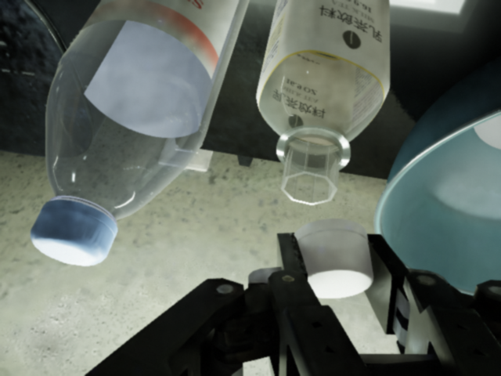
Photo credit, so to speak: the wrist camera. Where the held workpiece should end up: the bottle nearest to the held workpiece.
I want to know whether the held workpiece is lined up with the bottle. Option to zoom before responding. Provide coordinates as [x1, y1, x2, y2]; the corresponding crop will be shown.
[250, 160, 450, 360]
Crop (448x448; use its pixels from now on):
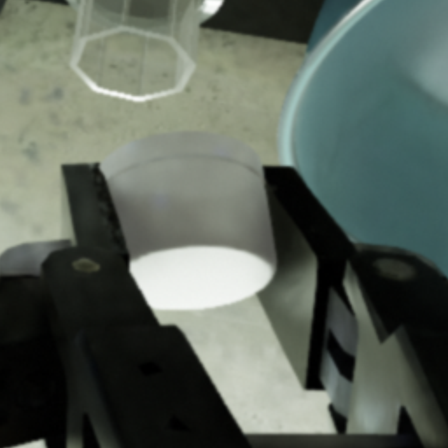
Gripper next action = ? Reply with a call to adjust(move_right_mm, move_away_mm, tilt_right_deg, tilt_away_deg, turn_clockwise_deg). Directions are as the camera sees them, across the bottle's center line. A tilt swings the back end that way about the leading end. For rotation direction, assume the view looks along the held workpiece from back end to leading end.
adjust(-10.2, -3.3, -10, 1, 0)
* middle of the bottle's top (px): (131, 65)
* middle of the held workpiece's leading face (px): (177, 174)
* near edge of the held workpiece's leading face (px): (183, 130)
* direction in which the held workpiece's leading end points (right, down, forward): [0.01, -0.80, 0.60]
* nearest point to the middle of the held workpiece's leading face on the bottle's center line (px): (120, 158)
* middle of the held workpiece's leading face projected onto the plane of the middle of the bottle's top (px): (184, 80)
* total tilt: 10 degrees
